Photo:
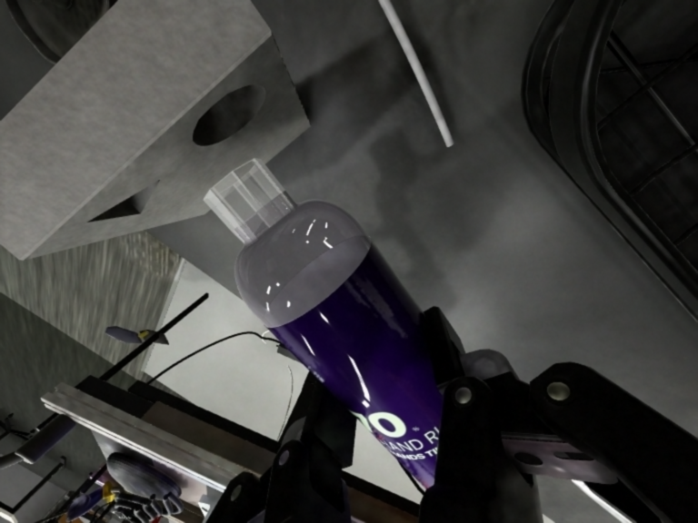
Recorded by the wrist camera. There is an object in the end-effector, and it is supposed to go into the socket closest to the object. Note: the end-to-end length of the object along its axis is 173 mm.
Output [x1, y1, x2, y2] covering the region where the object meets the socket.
[90, 20, 500, 430]
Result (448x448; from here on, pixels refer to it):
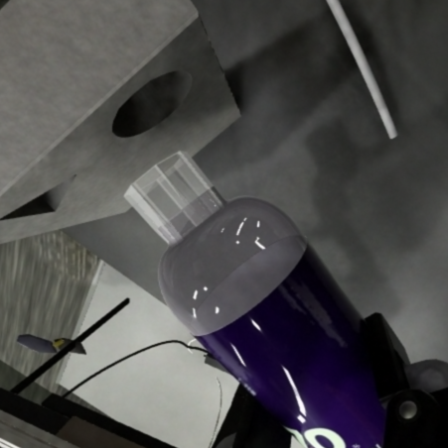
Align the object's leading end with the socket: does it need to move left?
No
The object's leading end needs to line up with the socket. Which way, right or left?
Right
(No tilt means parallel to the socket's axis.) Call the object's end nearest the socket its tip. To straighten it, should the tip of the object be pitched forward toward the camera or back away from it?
The tip should be pitched back away from the camera.
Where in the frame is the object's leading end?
(156, 173)
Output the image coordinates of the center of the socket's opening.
(153, 106)
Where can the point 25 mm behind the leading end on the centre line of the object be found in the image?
(213, 241)
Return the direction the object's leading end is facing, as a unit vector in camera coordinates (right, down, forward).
[-0.58, -0.75, -0.30]
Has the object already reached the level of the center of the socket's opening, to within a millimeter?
No
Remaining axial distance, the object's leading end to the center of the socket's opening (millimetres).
13.5 mm
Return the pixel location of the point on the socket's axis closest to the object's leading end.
(187, 148)
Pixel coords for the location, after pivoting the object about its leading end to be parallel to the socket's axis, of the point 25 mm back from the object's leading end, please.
(213, 241)
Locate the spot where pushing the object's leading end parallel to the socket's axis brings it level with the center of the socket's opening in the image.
(121, 132)
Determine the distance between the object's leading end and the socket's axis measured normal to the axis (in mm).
11.3
